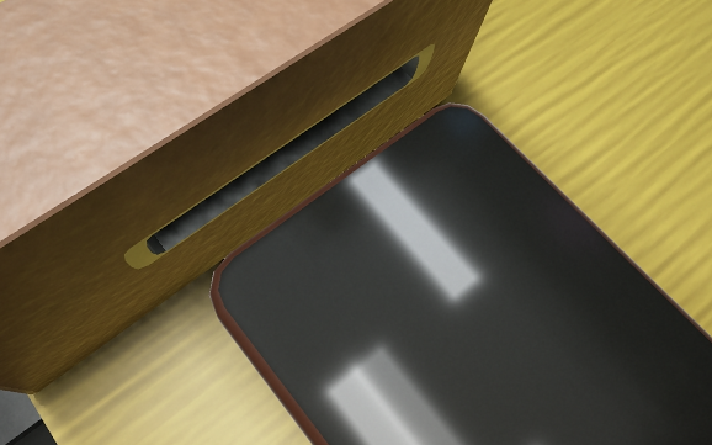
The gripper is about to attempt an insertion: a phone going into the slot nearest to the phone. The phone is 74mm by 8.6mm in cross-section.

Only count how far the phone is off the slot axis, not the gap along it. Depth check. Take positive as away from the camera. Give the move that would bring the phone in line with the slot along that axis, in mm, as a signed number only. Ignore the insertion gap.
+3.5
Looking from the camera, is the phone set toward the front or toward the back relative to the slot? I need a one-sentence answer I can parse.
It is set toward the front.
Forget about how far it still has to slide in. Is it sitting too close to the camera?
Yes
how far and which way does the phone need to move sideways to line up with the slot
2.4 mm left
